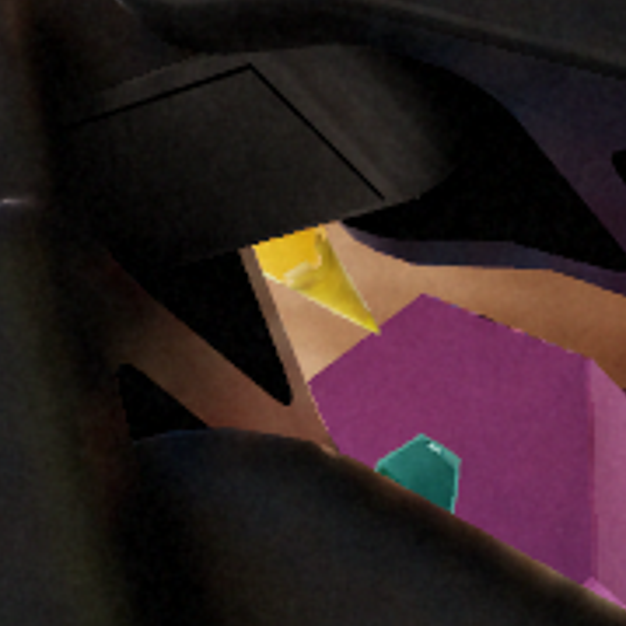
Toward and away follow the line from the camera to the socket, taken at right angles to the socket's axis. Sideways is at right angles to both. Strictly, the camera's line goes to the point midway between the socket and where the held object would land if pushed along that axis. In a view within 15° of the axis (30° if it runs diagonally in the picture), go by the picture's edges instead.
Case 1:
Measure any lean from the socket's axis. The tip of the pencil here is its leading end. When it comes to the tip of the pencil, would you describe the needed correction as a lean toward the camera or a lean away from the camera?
Away
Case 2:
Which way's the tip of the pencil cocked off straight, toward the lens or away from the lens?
Toward
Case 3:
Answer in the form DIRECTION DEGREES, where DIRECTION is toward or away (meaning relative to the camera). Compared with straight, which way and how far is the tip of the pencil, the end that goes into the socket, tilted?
toward 2.0
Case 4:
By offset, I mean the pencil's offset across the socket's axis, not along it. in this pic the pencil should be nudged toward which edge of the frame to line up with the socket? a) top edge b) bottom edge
b
